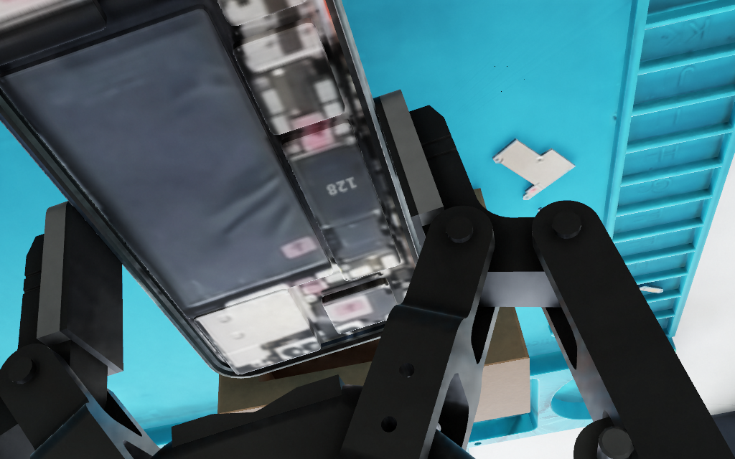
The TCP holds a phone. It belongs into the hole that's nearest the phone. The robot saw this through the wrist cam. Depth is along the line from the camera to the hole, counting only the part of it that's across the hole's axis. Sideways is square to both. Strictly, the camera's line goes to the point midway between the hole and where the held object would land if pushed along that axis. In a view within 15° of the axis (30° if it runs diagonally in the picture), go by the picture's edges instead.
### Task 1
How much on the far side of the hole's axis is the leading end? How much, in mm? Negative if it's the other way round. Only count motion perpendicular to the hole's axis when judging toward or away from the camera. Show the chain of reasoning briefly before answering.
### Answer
Leading end at (332, 344), hole at (362, 349)
Gap along the axis ≈ 22.5 mm
Pushed straight in, it lands at (347, 376)
Its miss has a component of 18.7 px nearer to the camera
Scale that way ≈ 2.52 px/mm
Offset = 18.7 / 2.52 = 7.4 mm
Final answer: -7.4
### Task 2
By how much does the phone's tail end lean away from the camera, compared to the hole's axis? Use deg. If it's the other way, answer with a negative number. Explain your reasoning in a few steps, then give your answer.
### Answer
If it were straight, the phone would be seen about 33° from end-on
It's seen about 36° from end-on
Its tail end leans 36 - 33 = 3° further from the camera, so its leading end points nearer to the camera
Final answer: 3
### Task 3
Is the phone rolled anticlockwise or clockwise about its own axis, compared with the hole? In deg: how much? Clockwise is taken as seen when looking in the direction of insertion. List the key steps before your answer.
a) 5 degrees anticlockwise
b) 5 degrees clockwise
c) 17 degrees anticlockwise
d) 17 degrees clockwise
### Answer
Across its leading end, its midline runs from (245, 371) to (422, 316)
Matched to the hole, that would run from (244, 364) to (423, 323)
So it's rolled about 5° anticlockwise
Final answer: a
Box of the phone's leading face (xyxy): [244, 307, 424, 381]
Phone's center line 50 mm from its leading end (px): (277, 246)
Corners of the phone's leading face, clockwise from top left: (244, 362), (419, 307), (424, 325), (245, 381)
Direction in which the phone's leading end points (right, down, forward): [0.26, 0.64, 0.72]
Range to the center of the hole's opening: 24.6 cm
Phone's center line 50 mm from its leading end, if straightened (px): (290, 250)
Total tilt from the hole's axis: 5 degrees
